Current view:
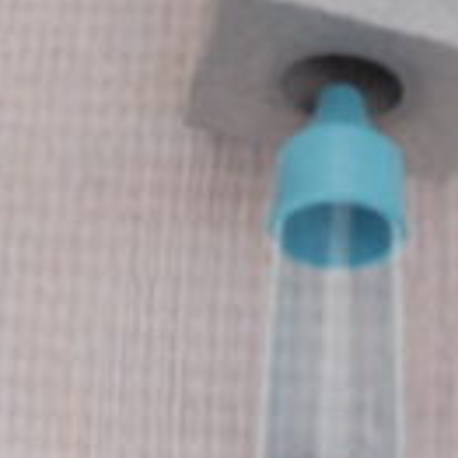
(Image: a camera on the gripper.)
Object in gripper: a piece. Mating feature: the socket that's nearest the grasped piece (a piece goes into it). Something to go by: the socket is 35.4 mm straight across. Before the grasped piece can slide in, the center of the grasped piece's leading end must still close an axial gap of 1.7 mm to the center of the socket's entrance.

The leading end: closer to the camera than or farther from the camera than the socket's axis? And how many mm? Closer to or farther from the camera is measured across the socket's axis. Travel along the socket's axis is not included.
Farther, 0.4 mm
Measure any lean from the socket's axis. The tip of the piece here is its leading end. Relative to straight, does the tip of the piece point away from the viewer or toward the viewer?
away
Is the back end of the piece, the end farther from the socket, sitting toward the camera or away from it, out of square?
Toward the camera
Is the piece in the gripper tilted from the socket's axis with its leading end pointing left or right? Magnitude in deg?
Left, 2.5 degrees
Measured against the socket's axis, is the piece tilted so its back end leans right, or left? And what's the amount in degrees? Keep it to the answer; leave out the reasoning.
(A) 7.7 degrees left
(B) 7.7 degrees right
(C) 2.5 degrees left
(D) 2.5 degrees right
D
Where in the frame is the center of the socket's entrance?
x=340, y=89
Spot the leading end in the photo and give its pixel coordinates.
x=341, y=95
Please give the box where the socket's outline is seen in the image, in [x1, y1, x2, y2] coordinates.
[279, 54, 402, 120]
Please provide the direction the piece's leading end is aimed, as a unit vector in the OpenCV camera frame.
[0.01, -0.80, 0.60]
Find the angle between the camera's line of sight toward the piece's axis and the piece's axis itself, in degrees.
46.2 degrees
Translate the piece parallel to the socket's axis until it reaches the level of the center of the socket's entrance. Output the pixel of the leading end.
x=341, y=90
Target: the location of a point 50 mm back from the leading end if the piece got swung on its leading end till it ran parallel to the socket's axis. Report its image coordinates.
x=326, y=261
